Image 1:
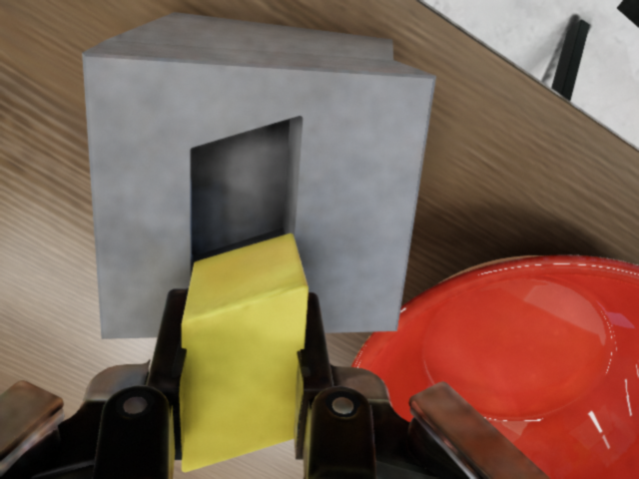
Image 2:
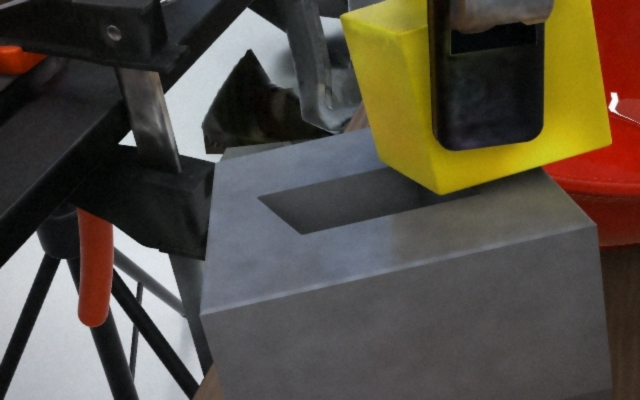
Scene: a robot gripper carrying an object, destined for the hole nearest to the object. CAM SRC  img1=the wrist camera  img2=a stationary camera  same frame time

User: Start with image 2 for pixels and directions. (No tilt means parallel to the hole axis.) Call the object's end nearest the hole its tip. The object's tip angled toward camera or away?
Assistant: away
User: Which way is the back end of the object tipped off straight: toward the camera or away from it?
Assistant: The back end is tipped toward the camera.
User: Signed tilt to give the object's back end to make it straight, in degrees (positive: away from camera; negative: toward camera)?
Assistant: +5°
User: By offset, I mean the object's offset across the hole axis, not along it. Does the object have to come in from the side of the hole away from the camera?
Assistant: Yes
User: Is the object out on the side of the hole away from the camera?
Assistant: Yes
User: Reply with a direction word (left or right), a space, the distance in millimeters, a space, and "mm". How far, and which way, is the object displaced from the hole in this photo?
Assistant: right 30 mm
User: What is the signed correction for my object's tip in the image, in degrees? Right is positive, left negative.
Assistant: -4°
